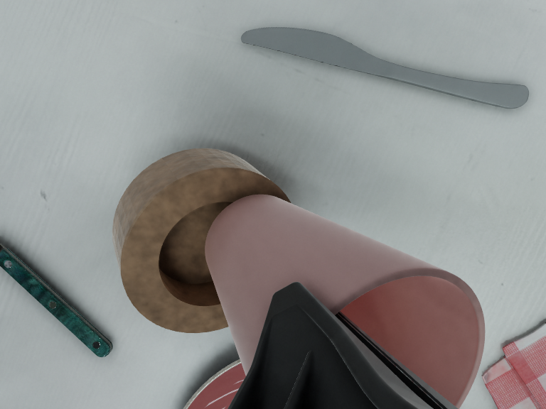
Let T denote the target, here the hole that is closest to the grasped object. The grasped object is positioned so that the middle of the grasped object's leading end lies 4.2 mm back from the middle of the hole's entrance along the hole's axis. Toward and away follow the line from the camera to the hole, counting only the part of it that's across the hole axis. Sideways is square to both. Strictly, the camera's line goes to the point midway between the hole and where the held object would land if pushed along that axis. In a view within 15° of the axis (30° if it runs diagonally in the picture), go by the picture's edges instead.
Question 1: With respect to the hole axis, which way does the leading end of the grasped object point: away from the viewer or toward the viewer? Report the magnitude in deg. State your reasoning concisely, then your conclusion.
Leading end at (254, 242)
30 mm back along its center line: (274, 263)
If it were straight, that would be at (275, 267)
The difference has a component of 3.2 px toward the viewer
At about 1.44 px/mm, that's 3.2 / 1.44 = 2.2 mm
Its tail end leans asin(2.2 / 30) = 4° that way, so its leading end points away from the viewer
Answer: Away, 4 degrees

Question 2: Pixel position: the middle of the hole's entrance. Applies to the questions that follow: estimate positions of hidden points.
(217, 256)

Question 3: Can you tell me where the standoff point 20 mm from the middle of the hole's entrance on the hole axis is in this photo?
(229, 273)

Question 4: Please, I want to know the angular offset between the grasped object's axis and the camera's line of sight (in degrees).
32 degrees

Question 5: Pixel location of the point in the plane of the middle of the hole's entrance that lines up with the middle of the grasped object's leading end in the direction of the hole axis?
(251, 239)
